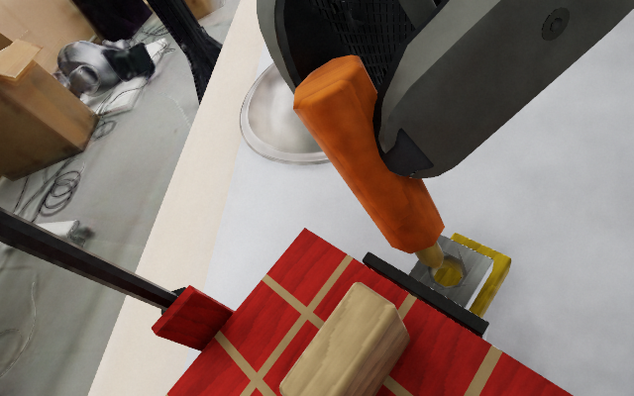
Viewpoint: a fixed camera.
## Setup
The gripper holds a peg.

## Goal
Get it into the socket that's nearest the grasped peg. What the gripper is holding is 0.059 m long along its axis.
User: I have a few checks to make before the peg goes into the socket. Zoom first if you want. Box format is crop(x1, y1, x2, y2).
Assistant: crop(370, 160, 490, 280)
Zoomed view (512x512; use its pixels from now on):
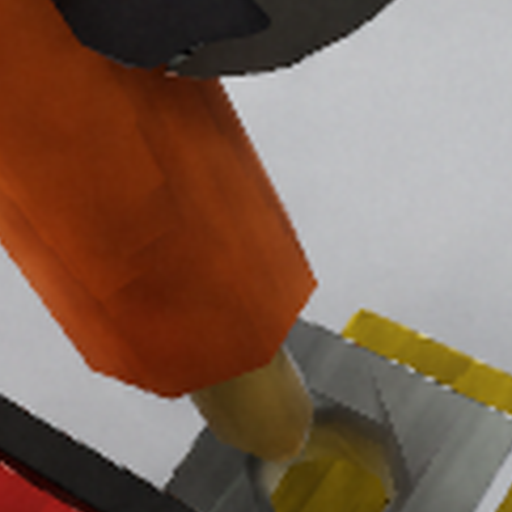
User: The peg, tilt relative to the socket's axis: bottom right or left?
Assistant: right
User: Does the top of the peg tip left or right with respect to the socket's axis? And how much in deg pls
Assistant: 13 deg left
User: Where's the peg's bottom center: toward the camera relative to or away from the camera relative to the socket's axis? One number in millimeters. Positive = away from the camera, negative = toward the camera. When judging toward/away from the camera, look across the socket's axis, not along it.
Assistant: 1.7
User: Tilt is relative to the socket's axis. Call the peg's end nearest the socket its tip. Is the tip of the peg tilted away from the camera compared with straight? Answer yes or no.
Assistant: no
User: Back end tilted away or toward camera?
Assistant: away
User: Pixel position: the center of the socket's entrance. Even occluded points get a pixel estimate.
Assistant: [327, 473]
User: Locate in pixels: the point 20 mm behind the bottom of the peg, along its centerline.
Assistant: [163, 250]
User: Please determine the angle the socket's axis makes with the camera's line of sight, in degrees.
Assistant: 23
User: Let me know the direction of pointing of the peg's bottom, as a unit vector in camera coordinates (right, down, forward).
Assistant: [0.52, 0.63, 0.57]
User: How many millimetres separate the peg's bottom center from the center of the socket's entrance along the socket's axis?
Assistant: 1.2 mm
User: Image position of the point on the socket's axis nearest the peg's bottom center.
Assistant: [326, 466]
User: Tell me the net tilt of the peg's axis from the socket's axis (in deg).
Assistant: 16
